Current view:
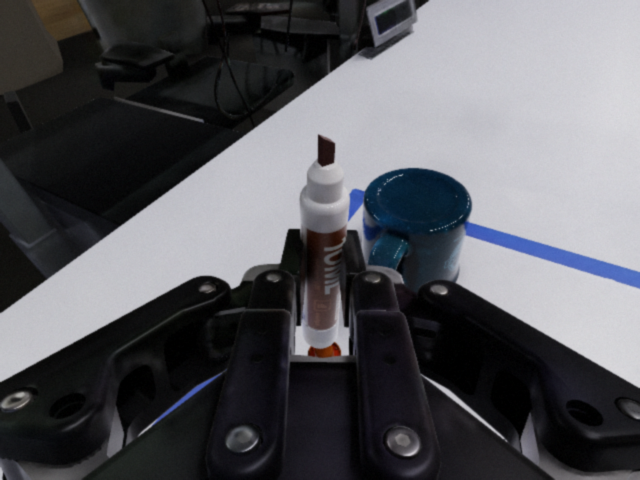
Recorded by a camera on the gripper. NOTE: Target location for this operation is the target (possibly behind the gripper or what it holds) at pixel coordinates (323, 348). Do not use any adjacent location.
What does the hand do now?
Tilt the grasped part's top 5° left and 3° farther from the camera, pivoting on its bottom. Shift the grasped part 1 mm right and 2 mm farther from the camera. Then guide it straight on.
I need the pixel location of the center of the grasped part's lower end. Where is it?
(320, 332)
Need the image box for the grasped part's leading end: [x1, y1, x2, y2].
[302, 317, 337, 348]
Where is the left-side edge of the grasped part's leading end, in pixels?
(302, 334)
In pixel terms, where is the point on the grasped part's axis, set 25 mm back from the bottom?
(321, 304)
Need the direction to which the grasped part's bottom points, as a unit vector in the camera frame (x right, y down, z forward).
[-0.02, 0.69, 0.72]
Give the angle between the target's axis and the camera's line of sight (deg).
30
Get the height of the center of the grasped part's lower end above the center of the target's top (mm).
18
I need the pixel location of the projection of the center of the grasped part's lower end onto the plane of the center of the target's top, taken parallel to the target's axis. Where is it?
(322, 351)
